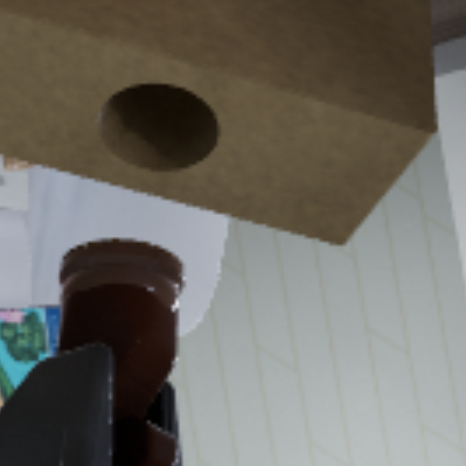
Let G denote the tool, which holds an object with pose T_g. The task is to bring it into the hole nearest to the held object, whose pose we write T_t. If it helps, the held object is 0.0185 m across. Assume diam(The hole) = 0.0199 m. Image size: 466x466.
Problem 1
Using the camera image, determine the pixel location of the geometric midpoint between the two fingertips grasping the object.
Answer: (106, 373)
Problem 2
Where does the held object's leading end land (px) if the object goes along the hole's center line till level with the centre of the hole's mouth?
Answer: (144, 128)
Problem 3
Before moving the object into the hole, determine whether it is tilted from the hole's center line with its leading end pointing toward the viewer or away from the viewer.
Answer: Toward
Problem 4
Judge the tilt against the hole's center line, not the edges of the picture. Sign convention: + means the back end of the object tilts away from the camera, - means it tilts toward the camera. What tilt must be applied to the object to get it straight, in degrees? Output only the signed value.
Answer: -7
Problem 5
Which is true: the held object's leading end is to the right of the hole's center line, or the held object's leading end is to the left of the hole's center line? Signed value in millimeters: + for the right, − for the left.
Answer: -2.2
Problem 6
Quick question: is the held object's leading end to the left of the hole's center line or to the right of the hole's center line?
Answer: Left
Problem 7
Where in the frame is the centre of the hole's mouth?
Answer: (157, 129)
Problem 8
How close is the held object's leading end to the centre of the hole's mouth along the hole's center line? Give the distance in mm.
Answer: 28.4 mm
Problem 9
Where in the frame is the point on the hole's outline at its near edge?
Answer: (165, 84)
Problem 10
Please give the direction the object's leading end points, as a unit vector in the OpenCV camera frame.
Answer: [0.07, -0.92, 0.40]
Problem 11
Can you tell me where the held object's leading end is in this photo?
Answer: (122, 269)
